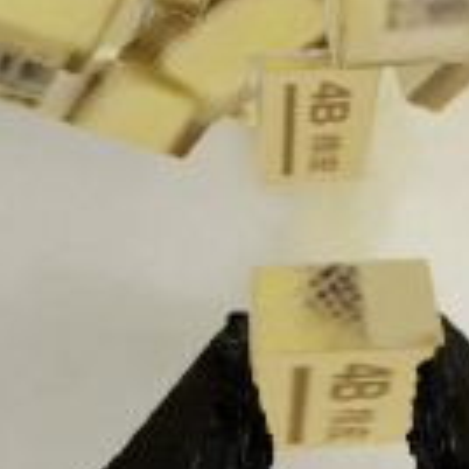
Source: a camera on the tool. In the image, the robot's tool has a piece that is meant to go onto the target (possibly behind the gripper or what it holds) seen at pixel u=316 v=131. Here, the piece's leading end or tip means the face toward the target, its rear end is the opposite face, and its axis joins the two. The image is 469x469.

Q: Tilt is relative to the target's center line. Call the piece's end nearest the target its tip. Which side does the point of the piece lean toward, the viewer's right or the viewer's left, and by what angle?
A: The viewer's right, 3°

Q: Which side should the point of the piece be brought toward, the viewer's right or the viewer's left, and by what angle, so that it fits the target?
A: The viewer's left, 3°

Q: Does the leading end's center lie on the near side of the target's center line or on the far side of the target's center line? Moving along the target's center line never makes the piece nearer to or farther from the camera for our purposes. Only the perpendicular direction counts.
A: Far side

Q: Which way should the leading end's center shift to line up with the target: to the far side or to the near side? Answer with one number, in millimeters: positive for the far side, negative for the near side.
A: -4.0

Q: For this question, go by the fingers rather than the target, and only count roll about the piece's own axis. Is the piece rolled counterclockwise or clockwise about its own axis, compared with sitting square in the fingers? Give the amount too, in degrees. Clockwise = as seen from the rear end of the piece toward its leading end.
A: Clockwise, 5 degrees

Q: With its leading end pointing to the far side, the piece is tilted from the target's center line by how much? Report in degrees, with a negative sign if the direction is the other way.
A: 0

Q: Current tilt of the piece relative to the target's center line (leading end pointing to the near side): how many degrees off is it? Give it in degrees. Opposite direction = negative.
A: 0
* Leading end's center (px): [330, 321]
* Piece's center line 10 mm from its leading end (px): [338, 397]
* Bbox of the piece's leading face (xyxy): [248, 253, 429, 375]
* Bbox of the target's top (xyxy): [256, 62, 385, 189]

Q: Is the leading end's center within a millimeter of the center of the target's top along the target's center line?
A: No
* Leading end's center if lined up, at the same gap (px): [346, 304]
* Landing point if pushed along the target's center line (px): [304, 149]
